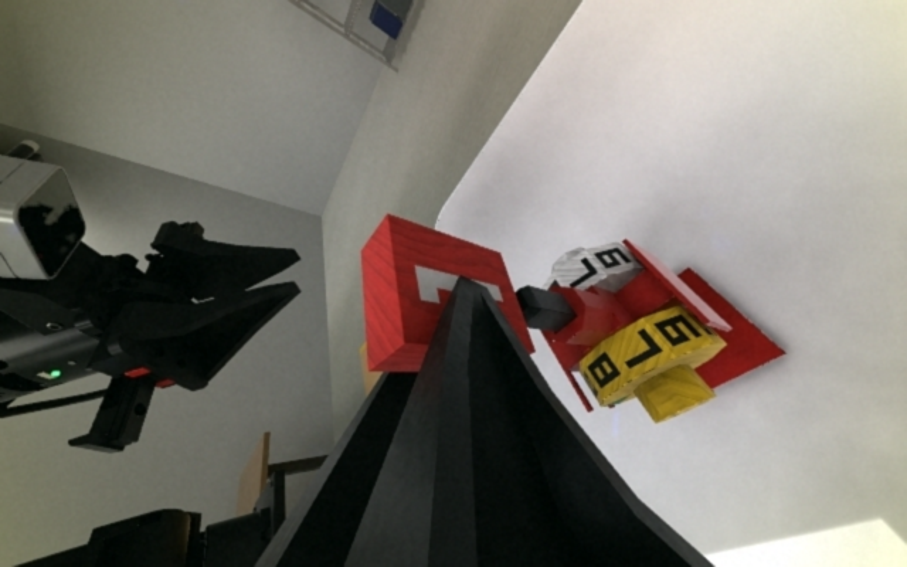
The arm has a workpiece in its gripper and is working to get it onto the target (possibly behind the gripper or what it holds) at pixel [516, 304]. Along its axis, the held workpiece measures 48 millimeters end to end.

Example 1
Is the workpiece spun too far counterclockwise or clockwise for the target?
Clockwise
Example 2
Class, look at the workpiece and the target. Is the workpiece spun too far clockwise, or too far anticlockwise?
clockwise
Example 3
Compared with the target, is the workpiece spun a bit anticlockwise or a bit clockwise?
clockwise
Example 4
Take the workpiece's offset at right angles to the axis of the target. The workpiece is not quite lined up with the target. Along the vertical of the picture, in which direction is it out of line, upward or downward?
Downward
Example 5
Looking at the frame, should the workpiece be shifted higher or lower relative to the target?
Higher
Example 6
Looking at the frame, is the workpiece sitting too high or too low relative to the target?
Too low
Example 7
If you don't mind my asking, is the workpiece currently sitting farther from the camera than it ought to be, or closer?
farther
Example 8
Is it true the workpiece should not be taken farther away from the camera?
Yes
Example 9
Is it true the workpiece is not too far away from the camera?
No
